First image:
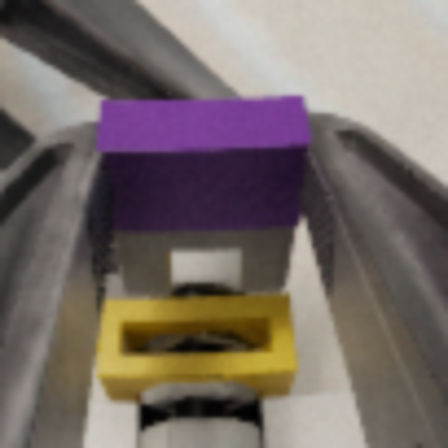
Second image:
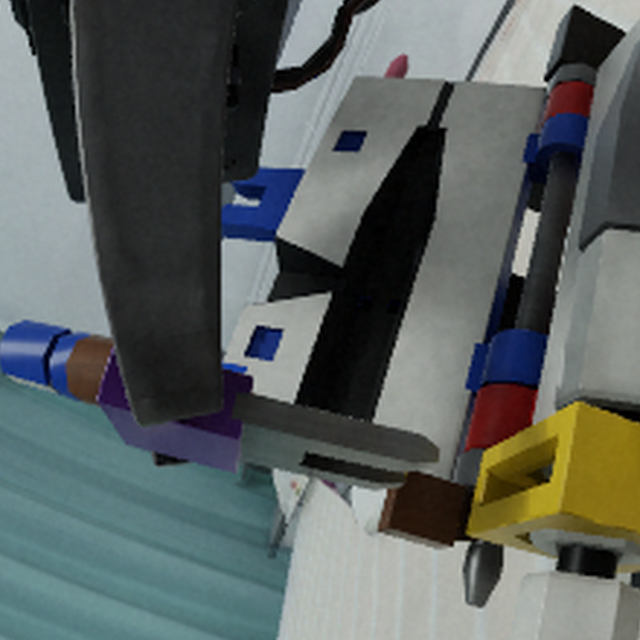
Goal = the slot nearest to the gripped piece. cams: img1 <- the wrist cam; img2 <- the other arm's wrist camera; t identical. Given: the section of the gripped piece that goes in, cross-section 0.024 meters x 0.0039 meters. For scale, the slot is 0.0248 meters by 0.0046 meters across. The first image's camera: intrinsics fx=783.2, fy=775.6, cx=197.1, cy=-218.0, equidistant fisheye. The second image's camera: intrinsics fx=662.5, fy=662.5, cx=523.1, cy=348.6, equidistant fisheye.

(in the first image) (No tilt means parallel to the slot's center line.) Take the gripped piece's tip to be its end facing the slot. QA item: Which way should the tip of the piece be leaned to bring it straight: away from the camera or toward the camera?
The tip should be leaned 6° away from the camera.

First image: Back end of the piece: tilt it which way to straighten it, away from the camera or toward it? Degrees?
Toward the camera, 6°

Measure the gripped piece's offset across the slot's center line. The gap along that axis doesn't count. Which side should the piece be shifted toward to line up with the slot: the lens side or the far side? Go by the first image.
the lens side

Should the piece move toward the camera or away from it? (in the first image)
toward

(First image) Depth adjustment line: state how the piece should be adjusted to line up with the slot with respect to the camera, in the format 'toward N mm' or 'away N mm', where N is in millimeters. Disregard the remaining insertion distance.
toward 3.3 mm

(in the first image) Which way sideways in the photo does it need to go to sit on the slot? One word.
left

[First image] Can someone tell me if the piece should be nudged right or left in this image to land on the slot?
It should be nudged left.

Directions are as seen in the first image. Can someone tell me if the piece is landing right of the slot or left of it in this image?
It's landing right of it.
